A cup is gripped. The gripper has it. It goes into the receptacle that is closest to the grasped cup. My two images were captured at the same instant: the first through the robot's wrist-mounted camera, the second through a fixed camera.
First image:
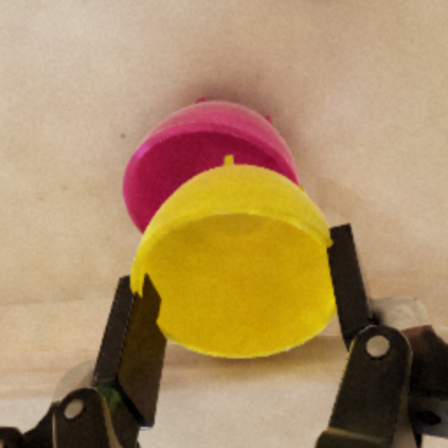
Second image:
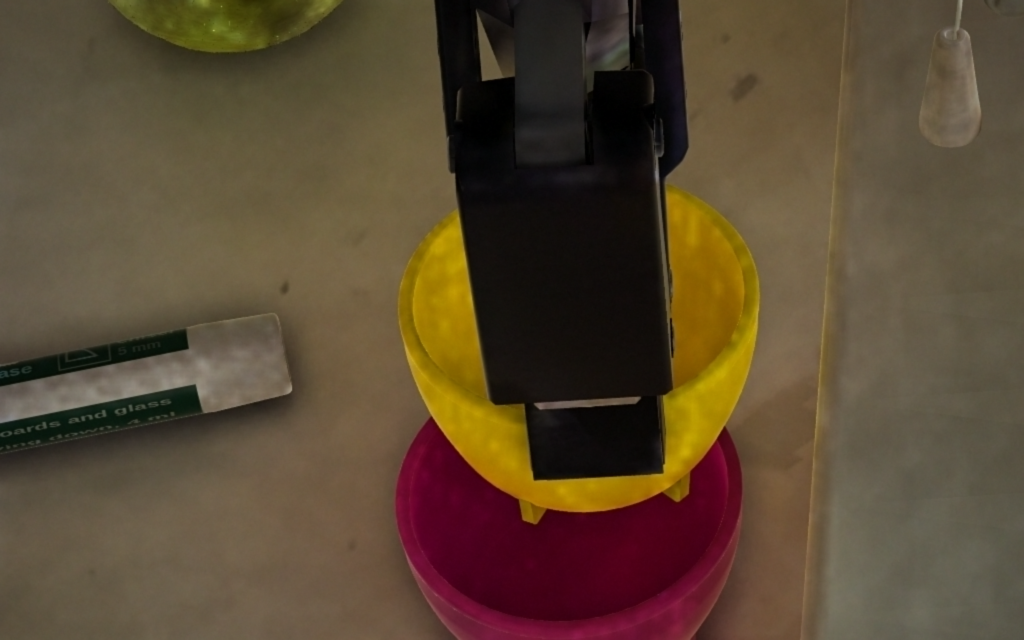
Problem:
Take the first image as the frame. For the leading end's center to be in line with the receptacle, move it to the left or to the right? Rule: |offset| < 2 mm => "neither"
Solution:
Left
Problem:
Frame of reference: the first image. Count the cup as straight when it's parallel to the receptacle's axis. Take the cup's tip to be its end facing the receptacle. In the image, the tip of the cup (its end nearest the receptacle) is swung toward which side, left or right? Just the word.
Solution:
left
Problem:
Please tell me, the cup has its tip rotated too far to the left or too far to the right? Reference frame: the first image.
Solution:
Too far to the left.
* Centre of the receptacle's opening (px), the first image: (210, 202)
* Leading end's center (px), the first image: (240, 211)
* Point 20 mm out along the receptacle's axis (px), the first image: (201, 243)
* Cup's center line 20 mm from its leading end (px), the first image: (239, 254)
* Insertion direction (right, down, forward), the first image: [0.08, -0.55, 0.83]
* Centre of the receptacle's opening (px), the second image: (567, 487)
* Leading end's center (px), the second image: (589, 434)
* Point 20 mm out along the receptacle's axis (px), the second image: (557, 414)
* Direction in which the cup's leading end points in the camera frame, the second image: [0.07, 0.70, 0.71]
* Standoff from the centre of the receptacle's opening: 2.4 mm
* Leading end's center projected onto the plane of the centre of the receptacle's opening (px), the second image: (590, 443)
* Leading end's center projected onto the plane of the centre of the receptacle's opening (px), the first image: (240, 206)
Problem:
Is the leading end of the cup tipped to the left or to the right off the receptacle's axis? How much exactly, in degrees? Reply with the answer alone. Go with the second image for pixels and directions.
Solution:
2° left
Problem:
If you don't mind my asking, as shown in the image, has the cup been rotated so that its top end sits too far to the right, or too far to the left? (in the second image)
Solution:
Its top end sits 2° too far to the right.
